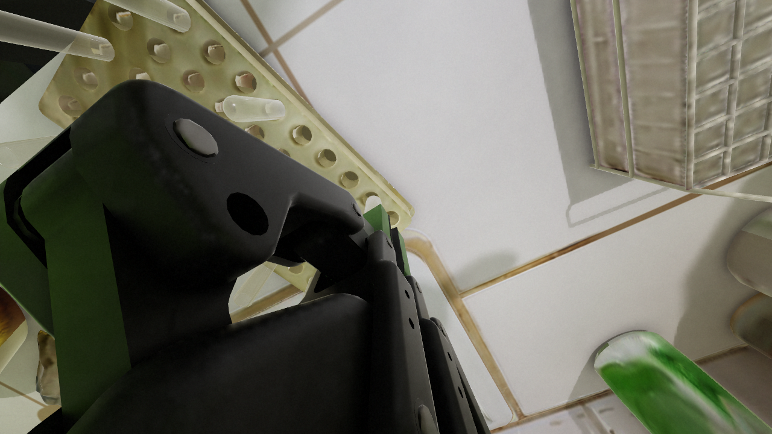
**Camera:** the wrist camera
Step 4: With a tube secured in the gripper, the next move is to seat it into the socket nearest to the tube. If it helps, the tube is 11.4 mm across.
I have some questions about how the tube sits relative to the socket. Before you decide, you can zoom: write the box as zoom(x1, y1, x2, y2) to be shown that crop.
zoom(310, 150, 410, 250)
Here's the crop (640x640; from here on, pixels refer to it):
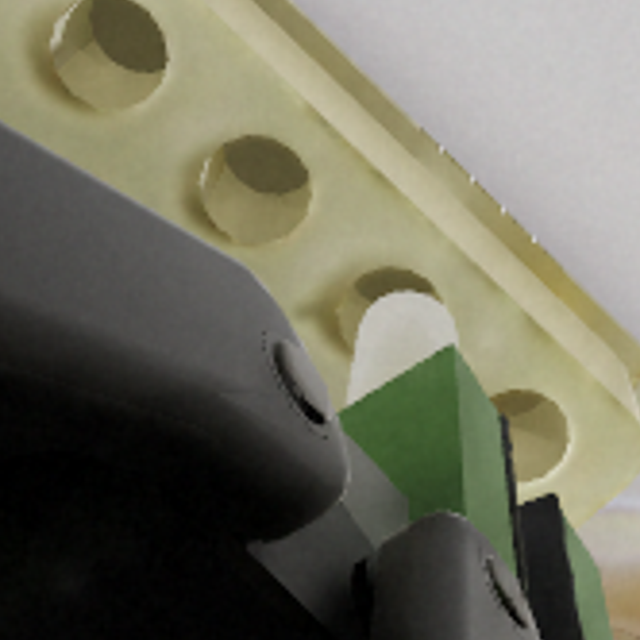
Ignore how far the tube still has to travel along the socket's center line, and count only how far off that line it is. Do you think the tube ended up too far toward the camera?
No
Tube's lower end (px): (407, 337)
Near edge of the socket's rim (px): (394, 266)
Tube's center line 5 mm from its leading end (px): (406, 352)
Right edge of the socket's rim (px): (446, 320)
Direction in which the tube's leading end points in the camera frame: [-0.02, -0.39, 0.92]
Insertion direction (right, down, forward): [-0.04, -0.40, 0.92]
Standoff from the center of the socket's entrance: 1.4 mm
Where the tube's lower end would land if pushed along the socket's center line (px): (407, 333)
